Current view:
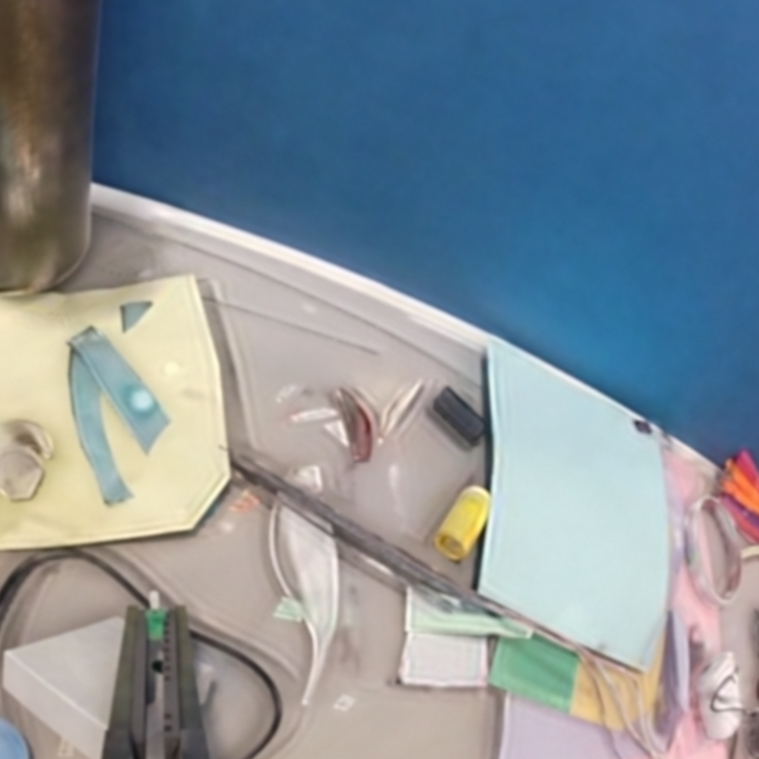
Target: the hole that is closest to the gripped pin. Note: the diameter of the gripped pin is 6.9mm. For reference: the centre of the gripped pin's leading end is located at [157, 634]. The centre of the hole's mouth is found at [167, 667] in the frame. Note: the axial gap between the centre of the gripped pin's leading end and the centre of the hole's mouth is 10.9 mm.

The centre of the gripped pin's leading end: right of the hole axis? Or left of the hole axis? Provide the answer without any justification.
left
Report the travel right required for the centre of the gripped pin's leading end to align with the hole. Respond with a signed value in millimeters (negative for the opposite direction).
+5
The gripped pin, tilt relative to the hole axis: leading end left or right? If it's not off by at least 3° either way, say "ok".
right
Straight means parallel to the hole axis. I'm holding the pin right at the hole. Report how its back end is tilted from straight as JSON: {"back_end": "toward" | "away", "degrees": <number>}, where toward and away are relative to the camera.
{"back_end": "toward", "degrees": 12}
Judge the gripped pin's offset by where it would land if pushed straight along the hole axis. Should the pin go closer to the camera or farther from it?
Closer
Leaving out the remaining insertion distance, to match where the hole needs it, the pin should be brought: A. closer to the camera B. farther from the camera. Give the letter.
A
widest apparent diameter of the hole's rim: 26 px
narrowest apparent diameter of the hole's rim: 13 px
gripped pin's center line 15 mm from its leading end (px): [154, 596]
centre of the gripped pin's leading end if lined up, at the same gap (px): [172, 639]
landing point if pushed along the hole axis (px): [151, 662]
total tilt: 16°
